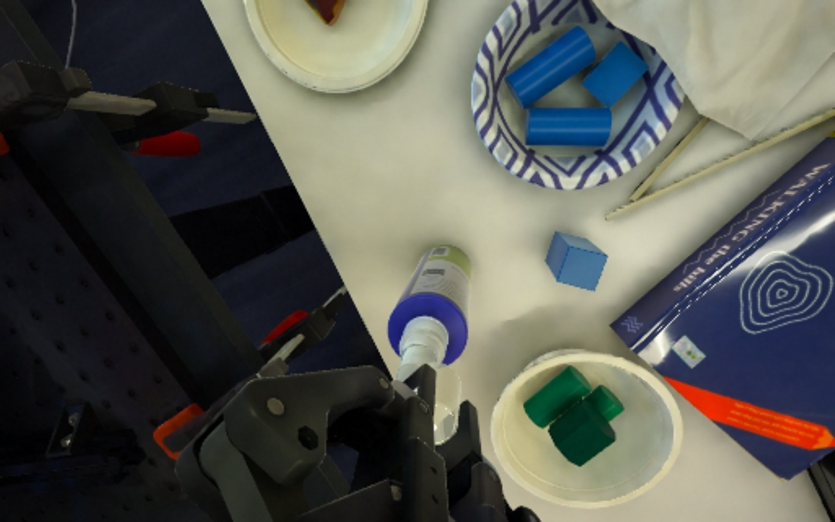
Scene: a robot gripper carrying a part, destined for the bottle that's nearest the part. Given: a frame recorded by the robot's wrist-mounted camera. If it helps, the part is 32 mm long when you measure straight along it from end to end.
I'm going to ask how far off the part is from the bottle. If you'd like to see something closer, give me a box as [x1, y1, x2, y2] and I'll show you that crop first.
[340, 280, 510, 450]
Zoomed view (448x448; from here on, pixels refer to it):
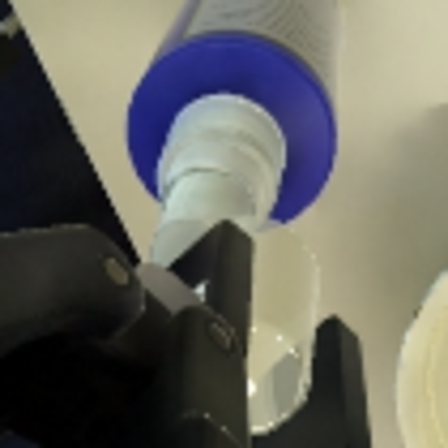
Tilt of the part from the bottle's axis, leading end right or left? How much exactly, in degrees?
Left, 2 degrees
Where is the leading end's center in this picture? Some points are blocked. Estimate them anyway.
(254, 275)
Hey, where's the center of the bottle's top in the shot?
(193, 259)
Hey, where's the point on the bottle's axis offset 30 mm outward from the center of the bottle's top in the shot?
(164, 360)
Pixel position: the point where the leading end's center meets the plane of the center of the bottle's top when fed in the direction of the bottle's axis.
(255, 269)
